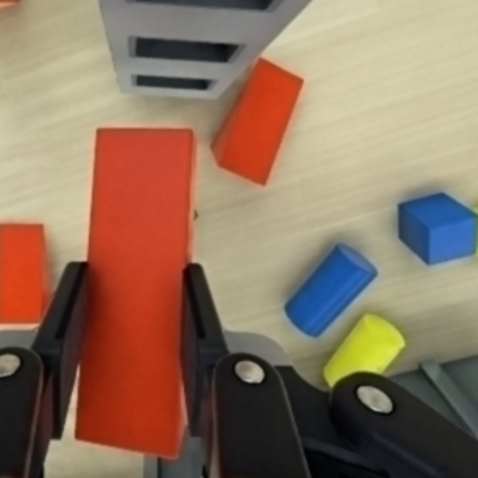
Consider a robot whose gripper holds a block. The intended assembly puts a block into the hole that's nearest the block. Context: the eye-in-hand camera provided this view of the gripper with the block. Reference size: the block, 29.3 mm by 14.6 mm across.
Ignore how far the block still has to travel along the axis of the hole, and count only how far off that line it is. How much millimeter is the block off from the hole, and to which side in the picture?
10.1 mm to the left

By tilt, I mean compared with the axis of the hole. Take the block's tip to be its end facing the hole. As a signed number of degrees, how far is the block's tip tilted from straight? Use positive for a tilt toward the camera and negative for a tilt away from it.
-4°

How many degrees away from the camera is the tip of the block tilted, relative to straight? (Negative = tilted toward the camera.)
4°

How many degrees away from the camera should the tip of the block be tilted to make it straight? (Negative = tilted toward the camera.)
-4°

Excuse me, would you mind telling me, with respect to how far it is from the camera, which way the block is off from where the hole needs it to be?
Too near the camera
